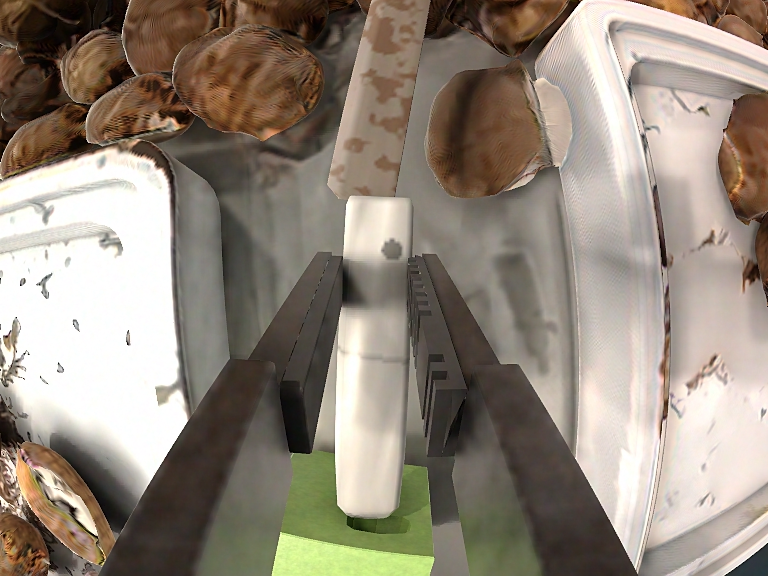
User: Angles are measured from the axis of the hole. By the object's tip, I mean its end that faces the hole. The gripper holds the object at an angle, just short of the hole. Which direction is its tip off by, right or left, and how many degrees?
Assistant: Right, 4 degrees

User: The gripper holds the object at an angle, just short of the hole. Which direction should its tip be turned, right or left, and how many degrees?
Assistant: Left, 4 degrees

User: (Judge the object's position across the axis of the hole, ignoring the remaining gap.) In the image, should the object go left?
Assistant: No

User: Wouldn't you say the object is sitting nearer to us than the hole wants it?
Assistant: No

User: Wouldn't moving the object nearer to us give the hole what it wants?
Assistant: Yes

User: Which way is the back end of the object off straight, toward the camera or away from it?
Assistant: Toward the camera, by 7°.

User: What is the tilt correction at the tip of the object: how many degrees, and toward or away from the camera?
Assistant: 7° toward the camera
